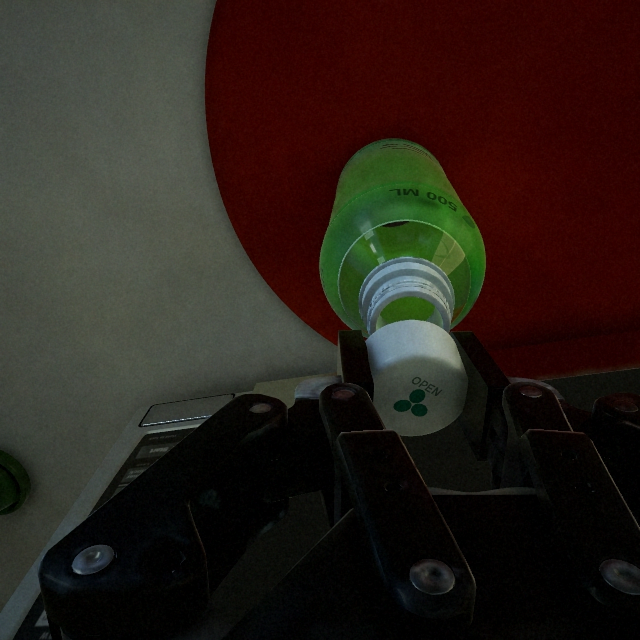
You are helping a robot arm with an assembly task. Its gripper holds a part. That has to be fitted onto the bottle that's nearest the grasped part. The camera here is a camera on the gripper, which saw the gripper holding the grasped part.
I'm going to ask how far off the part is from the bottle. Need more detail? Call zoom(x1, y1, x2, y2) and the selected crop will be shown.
zoom(310, 270, 490, 450)
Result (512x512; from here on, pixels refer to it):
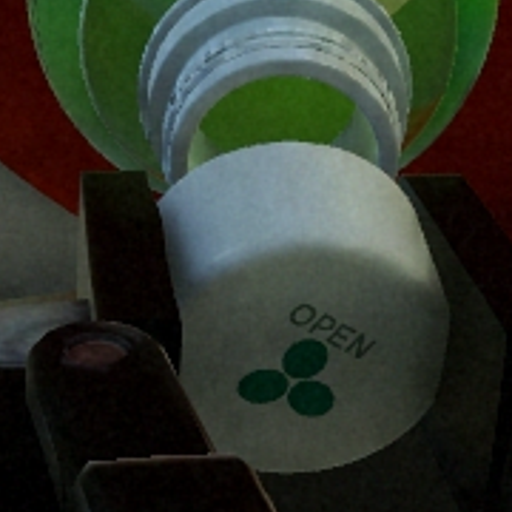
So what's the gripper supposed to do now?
Swing the part's rear end 3.8° to the left and 8.7° toward the viewer, pivoting on its leading end. Shift the part 2.0 mm to the right and 5.4 mm toward the viewer. Then slide it straight on.
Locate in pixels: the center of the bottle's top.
(283, 164)
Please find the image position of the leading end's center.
(275, 257)
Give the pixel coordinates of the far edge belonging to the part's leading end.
(288, 365)
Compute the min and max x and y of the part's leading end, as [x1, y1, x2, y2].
[132, 135, 419, 367]
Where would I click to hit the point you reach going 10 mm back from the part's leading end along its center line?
(289, 316)
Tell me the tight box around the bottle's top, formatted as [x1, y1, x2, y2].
[171, 60, 399, 263]
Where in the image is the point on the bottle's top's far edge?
(295, 264)
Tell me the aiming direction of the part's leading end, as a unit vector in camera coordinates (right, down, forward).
[-0.01, -0.53, 0.85]
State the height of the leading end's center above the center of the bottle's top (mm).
10.9
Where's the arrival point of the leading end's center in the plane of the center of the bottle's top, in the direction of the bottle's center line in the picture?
(270, 210)
